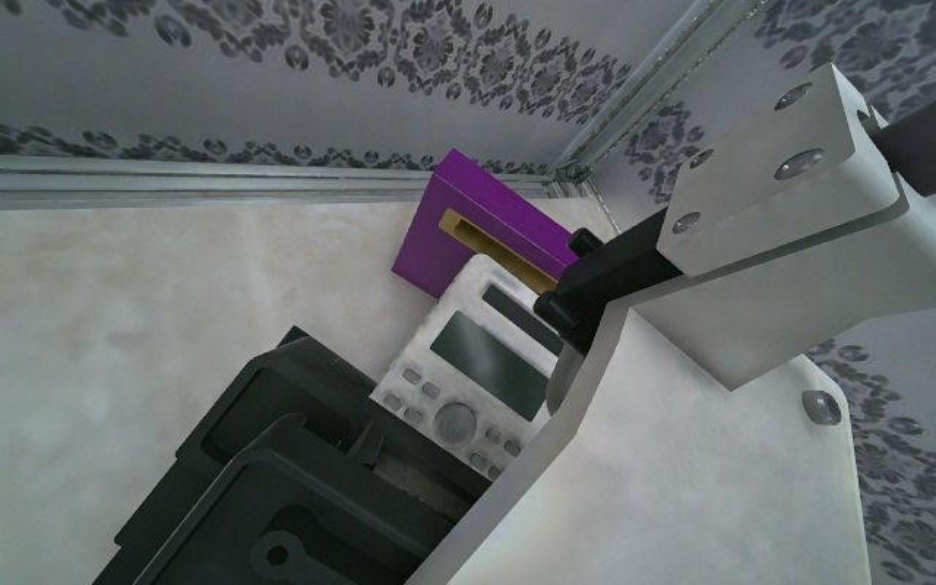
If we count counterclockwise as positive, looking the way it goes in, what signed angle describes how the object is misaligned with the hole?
2.0°

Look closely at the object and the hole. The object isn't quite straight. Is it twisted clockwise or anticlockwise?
anticlockwise

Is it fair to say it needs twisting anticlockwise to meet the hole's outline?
No

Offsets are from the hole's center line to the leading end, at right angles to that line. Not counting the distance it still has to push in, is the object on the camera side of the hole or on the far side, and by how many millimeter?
On the far side, 8 mm.

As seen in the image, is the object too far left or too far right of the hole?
Too far right

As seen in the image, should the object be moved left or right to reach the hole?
Left

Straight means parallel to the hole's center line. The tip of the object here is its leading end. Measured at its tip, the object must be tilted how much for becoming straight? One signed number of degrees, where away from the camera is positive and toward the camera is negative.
+18.4°

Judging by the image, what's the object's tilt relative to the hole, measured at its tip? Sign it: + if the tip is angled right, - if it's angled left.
14.6°

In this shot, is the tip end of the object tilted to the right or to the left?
It's tilted to the right.
